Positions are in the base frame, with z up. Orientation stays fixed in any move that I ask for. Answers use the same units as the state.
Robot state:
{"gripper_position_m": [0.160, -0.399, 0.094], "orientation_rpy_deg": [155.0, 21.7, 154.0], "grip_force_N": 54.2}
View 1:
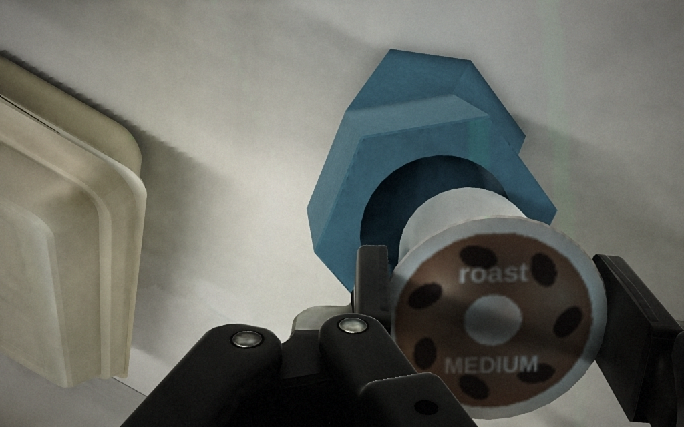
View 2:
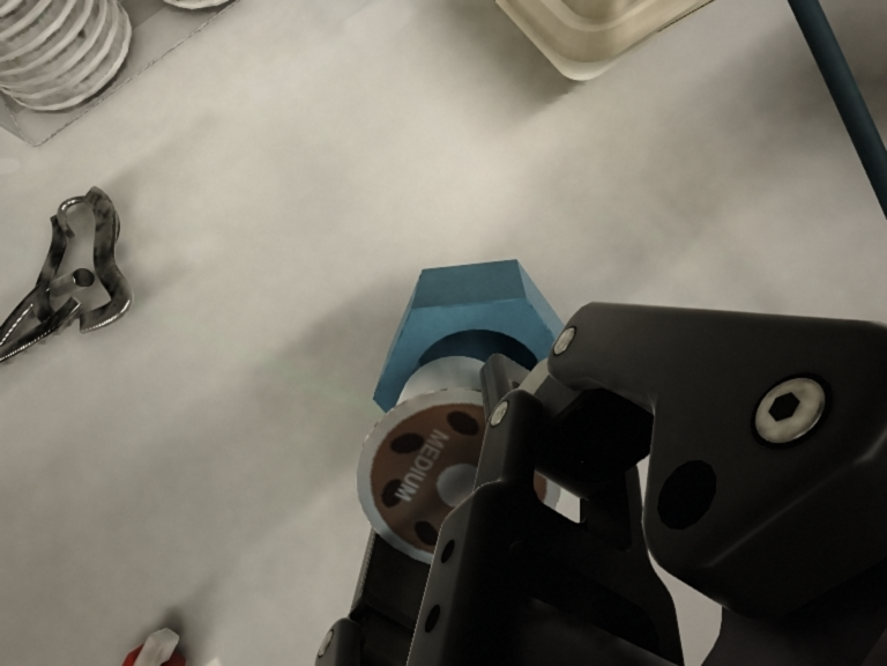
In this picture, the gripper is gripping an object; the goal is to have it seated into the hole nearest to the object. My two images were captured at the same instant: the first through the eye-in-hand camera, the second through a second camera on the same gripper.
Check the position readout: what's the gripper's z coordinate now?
0.094 m
